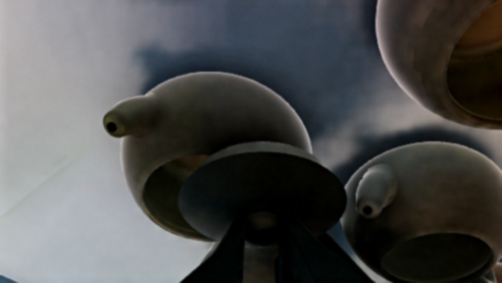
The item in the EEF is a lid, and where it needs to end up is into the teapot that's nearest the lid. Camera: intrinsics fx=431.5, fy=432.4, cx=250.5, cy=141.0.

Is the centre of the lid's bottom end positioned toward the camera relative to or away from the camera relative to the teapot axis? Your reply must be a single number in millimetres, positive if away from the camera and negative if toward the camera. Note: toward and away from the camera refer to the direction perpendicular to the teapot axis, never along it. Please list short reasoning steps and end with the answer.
Leading end at (262, 187), teapot at (210, 202)
Gap along the axis ≈ 3.7 mm
Pushed straight in, it lands at (262, 179)
Its miss has a component of 27.5 px toward the camera
Scale that way ≈ 1.66 px/mm
Offset = 27.5 / 1.66 = 16.6 mm
Answer: -16.6
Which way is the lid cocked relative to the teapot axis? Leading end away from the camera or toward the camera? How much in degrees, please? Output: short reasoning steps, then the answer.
If it were straight, the lid would be seen about 51° from end-on
It's seen about 54° from end-on
Its back end leans 54 - 51 = 3° away from the camera, so its leading end points toward the camera
Answer: toward, 3 degrees
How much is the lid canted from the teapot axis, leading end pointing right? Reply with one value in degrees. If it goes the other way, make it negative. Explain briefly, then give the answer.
Leading end at (262, 187)
20 mm back along its center line: (262, 236)
If it were straight, that would be at (259, 234)
The difference has a component of 3.0 px right
At about 3.03 px/mm, that's 3.0 / 3.03 = 1.0 mm
Its back end leans asin(1.0 / 20) = 3° that way, so its leading end points left
Answer: -3
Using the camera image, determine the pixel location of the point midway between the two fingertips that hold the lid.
(261, 229)
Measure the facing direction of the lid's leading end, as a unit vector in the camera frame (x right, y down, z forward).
[0.01, -0.74, 0.68]
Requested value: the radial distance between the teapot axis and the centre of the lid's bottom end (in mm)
25.2 mm
